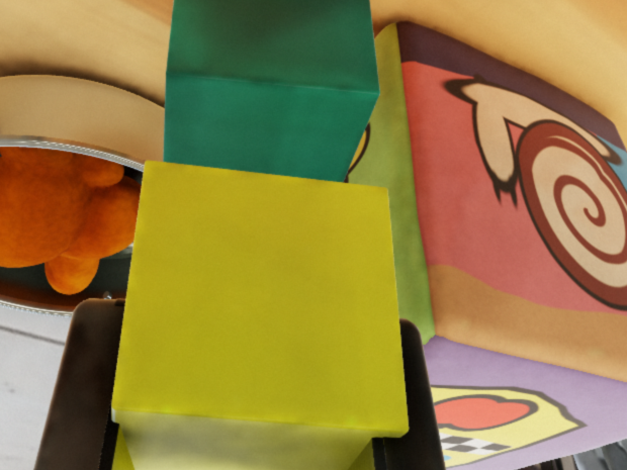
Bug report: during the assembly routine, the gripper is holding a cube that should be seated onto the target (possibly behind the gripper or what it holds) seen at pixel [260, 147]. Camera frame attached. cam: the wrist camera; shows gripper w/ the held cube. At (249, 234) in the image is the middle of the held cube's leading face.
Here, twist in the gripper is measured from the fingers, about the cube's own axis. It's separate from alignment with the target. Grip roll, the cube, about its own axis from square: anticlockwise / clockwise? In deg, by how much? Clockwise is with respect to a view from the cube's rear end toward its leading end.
5.7 deg clockwise

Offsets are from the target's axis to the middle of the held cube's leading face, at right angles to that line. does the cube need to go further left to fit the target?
no

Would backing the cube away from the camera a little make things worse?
No

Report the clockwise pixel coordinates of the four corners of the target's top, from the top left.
(164, 72), (383, 92), (335, 205), (160, 191)

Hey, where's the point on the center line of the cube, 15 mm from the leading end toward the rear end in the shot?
(245, 341)

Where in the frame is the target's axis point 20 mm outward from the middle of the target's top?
(259, 265)

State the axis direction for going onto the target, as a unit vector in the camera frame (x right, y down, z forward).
[0.02, -0.84, 0.55]

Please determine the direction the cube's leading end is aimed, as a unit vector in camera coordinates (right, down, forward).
[0.04, -0.84, 0.54]

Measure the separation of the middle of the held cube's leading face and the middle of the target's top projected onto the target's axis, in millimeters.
17

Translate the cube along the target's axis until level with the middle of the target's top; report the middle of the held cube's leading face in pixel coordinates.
(251, 132)

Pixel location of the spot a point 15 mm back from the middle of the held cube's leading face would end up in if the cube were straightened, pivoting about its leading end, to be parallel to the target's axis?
(247, 341)
